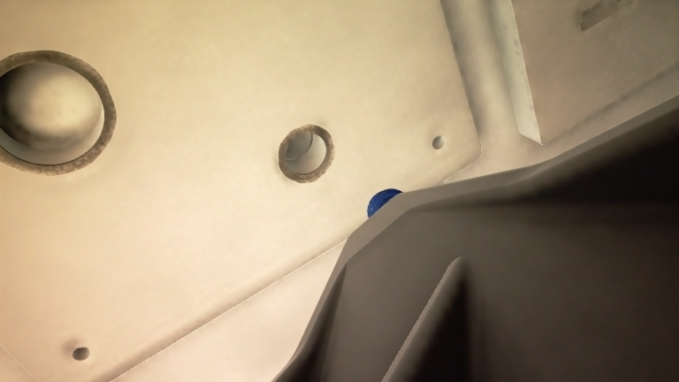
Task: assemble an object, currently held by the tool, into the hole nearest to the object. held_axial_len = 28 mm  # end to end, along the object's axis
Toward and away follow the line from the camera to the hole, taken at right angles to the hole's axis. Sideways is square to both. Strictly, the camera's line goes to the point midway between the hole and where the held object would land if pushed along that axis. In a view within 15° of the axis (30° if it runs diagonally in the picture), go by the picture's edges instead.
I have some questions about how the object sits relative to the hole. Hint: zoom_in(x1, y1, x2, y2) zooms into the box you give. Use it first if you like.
zoom_in(240, 90, 420, 270)
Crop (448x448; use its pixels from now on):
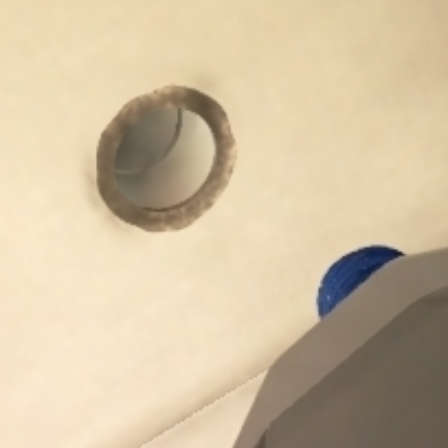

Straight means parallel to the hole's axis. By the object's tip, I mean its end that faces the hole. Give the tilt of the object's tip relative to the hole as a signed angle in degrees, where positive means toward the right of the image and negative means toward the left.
+6°

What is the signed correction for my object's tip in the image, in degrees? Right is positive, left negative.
-6°

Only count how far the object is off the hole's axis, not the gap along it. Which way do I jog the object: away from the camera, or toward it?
toward

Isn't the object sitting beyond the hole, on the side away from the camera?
Yes

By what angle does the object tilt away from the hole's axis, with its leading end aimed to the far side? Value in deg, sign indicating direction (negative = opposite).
+17

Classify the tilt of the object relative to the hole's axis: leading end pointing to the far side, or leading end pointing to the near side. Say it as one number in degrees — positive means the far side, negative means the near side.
+17

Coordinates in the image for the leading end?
[370, 296]

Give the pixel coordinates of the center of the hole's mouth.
[166, 160]

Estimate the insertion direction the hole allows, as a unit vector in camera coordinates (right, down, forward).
[-0.39, -0.41, 0.82]

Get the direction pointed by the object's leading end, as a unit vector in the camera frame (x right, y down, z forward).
[-0.12, -0.29, 0.95]

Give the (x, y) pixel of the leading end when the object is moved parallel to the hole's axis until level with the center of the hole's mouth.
[231, 162]
